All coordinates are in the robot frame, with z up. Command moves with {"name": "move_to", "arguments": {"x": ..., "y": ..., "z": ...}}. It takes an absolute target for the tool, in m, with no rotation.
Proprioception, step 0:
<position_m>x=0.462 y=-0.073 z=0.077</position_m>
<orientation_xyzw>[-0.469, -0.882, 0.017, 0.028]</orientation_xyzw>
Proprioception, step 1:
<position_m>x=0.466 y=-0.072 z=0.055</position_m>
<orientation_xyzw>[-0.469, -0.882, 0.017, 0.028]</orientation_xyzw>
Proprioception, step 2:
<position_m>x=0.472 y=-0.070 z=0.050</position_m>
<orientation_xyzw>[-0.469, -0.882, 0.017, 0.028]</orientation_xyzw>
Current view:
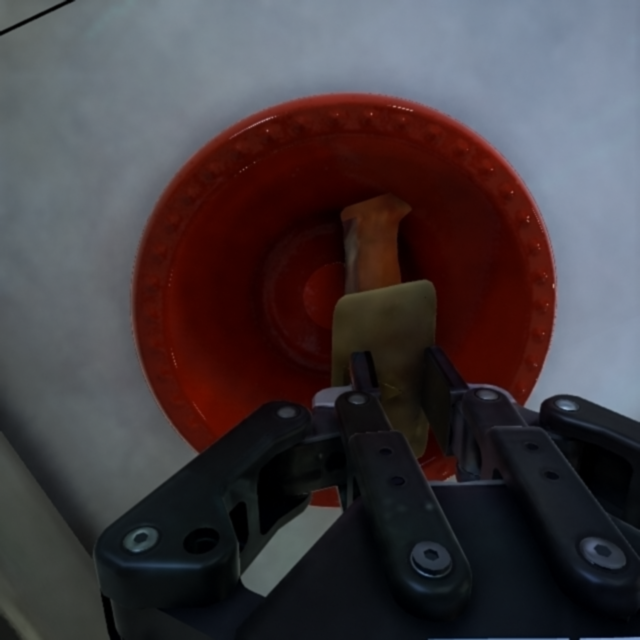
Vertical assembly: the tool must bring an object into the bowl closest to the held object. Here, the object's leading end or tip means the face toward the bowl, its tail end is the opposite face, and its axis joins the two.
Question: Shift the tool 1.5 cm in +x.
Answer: {"name": "move_to", "arguments": {"x": 0.487, "y": -0.070, "z": 0.050}}

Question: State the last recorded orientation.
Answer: [-0.469, -0.882, 0.017, 0.028]

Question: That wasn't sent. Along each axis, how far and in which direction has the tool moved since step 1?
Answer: x=0.006 y=0.002 z=-0.005
